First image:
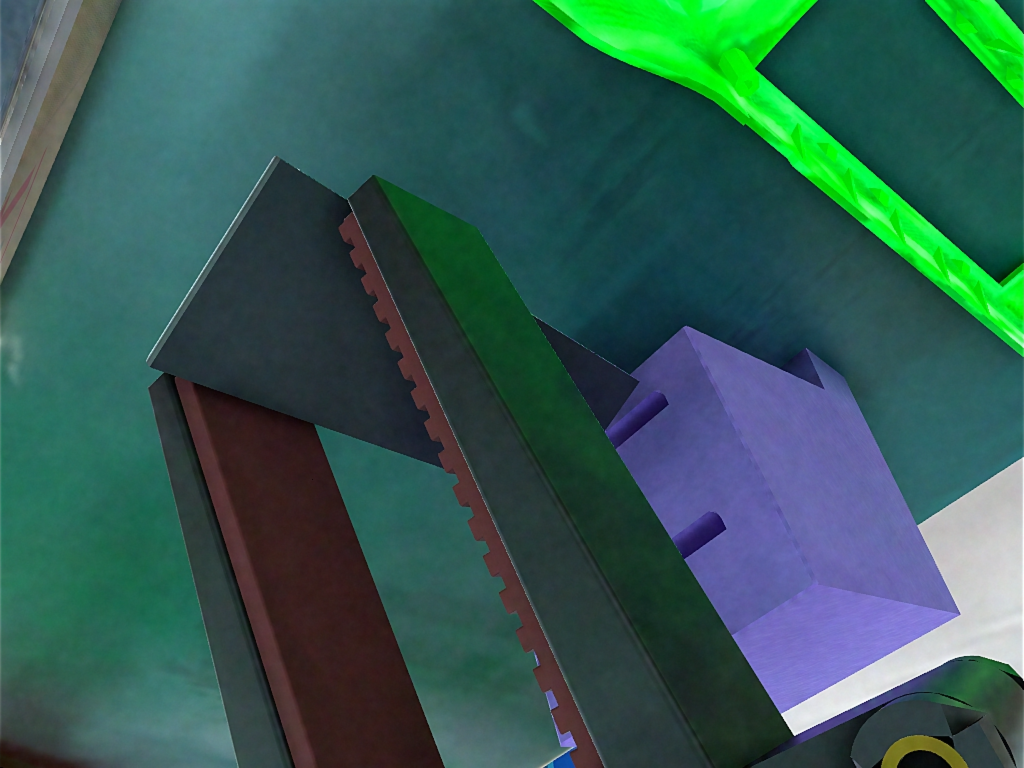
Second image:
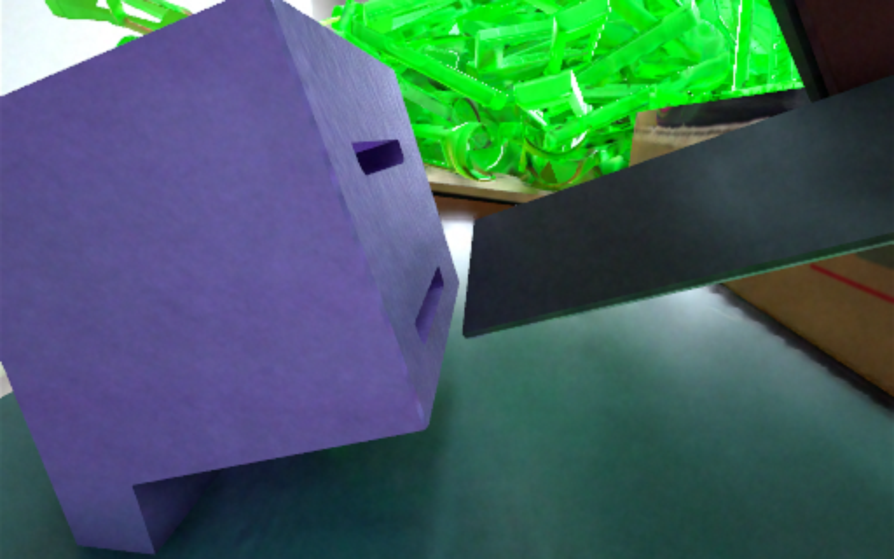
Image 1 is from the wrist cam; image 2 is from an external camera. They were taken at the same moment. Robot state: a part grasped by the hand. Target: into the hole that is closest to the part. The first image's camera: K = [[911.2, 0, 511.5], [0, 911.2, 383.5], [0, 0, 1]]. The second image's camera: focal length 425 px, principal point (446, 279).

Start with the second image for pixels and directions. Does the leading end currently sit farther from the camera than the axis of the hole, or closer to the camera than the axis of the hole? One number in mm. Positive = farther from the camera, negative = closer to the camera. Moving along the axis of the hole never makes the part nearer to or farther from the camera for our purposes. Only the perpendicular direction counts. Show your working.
The second image: leading end at (471, 274), hole at (432, 299)
The first image: leading end at (590, 440), hole at (609, 441)
Let g be the gap along the axis, d the offset away from the second image's camera, and s the offset downward in the second image
s ≈ -2.9 mm
In the second image it looks 8.5 mm out along the axis: 0.97 g + 0.23 d = 8.5
In the first image it looks 1.0 mm across the axis (down is positive): 0.51 d - 0.86 s = 1.0
Solving: g = 9.5 mm, d = -2.9 mm
So: -2.9

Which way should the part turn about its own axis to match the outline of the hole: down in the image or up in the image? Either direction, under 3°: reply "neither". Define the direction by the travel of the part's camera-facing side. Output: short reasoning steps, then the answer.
Across its leading end, its midline runs from (468, 269) to (475, 279)
Matched to the hole, that would run from (469, 267) to (474, 281)
So it's rolled about 24° down in the image
So: Up

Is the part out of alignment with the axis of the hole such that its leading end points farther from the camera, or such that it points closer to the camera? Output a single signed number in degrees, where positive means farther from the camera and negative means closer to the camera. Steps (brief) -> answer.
If it were straight, the part would be seen about 83° from end-on
It's seen about 70° from end-on
Its tail end leans 83 - 70 = 13° closer to the camera, so its leading end points farther from the camera
So: +13

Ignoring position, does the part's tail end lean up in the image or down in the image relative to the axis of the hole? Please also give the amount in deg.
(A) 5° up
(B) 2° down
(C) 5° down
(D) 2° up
D

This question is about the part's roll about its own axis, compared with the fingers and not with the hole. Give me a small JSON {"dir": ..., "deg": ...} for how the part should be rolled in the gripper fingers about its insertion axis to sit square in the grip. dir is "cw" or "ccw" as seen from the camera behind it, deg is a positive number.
{"dir": "cw", "deg": 23}

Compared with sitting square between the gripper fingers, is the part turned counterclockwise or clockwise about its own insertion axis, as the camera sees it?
Counterclockwise

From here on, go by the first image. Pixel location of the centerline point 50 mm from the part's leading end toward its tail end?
(431, 365)

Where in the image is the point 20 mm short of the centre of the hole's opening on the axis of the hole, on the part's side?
(542, 420)

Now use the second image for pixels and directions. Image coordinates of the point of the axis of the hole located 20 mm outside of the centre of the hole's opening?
(529, 275)

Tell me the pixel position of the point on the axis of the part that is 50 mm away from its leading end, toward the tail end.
(781, 183)

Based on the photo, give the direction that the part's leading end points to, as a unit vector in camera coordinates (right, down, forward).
[-0.88, 0.26, 0.39]

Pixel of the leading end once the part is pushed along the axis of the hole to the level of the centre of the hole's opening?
(425, 286)

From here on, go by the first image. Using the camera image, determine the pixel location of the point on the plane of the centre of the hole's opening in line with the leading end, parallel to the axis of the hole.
(621, 450)
